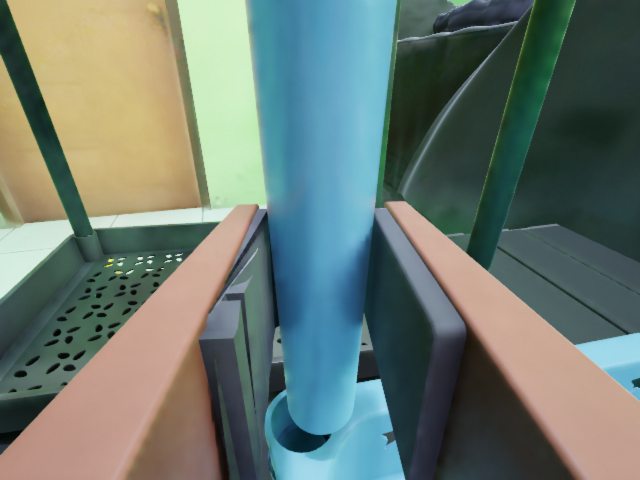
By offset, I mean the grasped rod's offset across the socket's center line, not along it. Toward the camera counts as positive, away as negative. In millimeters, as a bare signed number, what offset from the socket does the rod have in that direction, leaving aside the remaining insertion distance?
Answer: 5.0

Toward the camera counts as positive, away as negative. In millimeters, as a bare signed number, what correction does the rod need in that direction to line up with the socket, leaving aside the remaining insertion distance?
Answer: -5.0

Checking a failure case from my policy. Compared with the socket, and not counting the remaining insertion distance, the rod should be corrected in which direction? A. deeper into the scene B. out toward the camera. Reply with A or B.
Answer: A

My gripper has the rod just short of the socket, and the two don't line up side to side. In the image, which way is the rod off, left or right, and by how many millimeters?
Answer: Right, 5.1 mm

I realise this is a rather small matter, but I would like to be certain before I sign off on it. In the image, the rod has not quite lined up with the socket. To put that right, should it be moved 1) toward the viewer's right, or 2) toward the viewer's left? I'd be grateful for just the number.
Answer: 2
